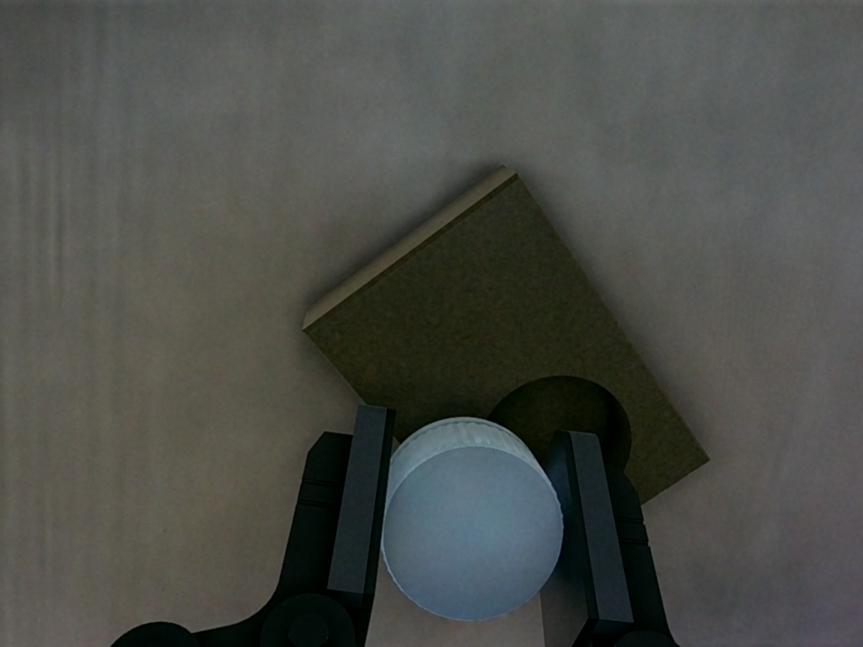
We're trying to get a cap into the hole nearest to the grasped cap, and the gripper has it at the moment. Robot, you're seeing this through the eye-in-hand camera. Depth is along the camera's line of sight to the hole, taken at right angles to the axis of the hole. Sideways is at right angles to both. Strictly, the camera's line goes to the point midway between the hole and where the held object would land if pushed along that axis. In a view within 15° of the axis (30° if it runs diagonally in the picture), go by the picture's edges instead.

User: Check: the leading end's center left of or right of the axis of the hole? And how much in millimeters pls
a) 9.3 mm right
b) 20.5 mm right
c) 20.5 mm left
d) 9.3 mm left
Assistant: c
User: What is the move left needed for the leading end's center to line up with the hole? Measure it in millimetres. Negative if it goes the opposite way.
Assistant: -20.5
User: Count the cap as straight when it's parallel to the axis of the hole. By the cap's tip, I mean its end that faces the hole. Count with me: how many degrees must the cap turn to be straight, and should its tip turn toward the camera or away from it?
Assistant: 12 degrees, toward the camera.
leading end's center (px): [462, 498]
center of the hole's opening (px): [555, 448]
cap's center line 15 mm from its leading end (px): [471, 528]
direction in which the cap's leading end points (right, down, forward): [-0.06, -0.10, 0.99]
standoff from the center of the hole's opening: 16.5 mm
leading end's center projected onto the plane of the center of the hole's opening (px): [451, 455]
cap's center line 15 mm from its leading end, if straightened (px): [473, 546]
